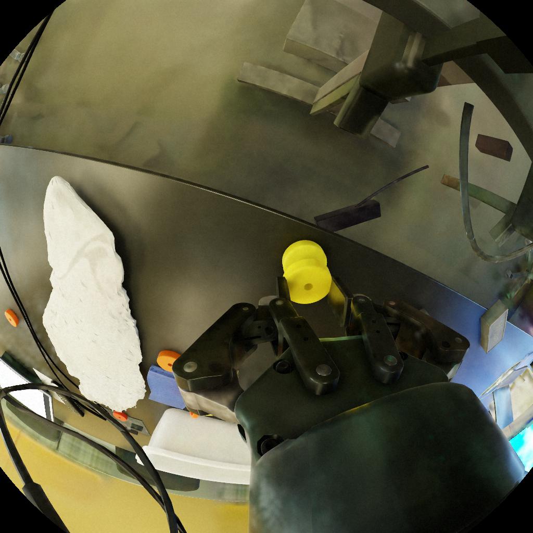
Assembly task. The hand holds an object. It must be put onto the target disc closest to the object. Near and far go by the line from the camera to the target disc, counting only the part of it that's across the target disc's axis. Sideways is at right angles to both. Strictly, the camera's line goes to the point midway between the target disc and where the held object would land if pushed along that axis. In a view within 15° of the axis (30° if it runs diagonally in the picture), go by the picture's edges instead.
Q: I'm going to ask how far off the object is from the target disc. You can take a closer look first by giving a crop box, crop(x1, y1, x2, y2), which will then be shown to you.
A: crop(260, 220, 360, 320)
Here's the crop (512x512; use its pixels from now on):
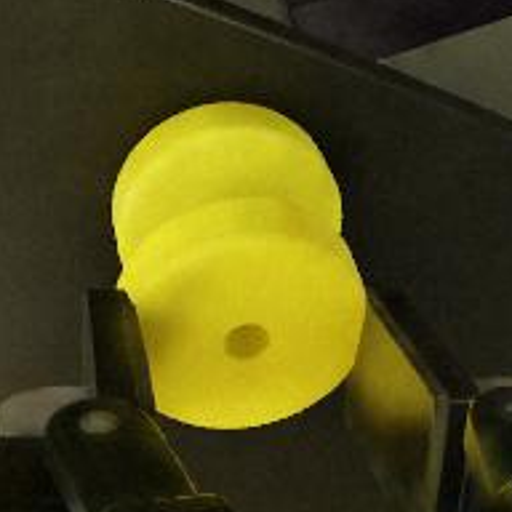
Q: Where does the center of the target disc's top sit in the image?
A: [232, 233]
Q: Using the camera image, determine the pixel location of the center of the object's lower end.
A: [235, 294]
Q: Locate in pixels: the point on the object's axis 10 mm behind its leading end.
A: [246, 338]
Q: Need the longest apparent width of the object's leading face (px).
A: 244 px
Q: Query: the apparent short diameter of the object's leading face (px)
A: 186 px
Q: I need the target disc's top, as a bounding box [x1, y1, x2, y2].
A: [119, 129, 343, 327]
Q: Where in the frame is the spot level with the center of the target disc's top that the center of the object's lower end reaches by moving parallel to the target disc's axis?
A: [219, 245]
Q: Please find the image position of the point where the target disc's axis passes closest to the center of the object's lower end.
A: [248, 280]
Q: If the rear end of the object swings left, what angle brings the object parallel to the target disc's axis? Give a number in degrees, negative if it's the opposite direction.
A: -2
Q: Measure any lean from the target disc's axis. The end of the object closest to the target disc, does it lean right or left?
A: It leans right.
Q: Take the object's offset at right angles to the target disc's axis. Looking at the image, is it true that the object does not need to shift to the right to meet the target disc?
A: No
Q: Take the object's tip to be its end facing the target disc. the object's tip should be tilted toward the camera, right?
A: no
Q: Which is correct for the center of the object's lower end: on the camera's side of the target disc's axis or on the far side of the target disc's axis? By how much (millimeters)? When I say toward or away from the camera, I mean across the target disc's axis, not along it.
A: Far side, 1.5 mm
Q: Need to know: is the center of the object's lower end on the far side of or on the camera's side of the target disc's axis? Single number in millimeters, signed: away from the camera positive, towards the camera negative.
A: 1.5
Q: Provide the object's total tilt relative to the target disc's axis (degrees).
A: 6°
